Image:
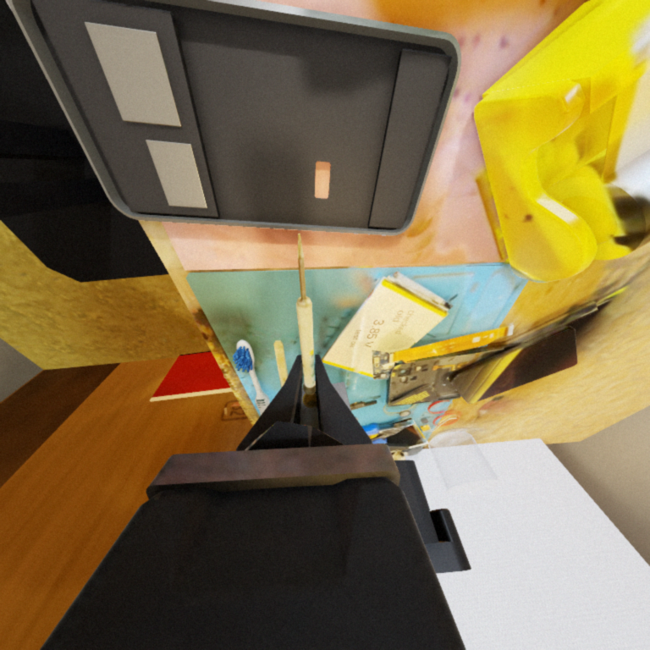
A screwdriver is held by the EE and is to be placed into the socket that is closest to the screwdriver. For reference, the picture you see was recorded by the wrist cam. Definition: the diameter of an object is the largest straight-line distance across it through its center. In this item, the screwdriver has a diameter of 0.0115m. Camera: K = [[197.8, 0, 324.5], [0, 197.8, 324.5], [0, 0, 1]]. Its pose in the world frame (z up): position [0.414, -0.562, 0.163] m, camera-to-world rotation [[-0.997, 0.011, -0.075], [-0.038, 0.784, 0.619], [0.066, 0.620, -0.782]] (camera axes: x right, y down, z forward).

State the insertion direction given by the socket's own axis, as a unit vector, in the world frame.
[-0.03, 0.97, -0.23]
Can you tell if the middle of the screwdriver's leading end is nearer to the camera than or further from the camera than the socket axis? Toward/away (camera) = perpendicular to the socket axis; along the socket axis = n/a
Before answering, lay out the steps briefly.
Leading end at (310, 390), socket at (311, 399)
Gap along the axis ≈ 3.7 mm
Pushed straight in, it lands at (310, 392)
Its miss has a component of 7.1 px further from the camera
Scale that way ≈ 1.15 px/mm
Offset = 7.1 / 1.15 = 6.2 mm
So: further
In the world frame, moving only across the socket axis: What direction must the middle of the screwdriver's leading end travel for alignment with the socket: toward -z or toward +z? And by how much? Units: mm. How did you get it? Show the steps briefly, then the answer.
Move to the right ≈ 0.2 mm, along [-1.00, -0.05, -0.08]
Move further from the camera ≈ -6.2 mm, along [0.09, -0.22, -0.97]
z: 0.2 × -0.08 + -6.2 × -0.97 = 6.0 mm
So: 6.0 mm +z
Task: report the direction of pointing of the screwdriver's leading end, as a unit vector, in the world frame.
[-0.03, 0.99, -0.12]
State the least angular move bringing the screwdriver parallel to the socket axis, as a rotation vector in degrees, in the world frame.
[-6, 0, 0]
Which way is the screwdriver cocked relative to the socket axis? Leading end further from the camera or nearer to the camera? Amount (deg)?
6 degrees nearer
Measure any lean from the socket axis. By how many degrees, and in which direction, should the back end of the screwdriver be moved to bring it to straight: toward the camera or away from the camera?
6°, toward the camera
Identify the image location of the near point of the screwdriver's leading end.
(310, 395)
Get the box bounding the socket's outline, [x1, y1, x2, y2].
[304, 391, 318, 406]
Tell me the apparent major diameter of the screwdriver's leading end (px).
11
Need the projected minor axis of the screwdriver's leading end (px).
10
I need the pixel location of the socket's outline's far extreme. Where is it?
(310, 391)
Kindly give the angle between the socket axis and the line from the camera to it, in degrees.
18
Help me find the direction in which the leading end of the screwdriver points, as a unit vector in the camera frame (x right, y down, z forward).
[-0.02, 0.70, 0.71]
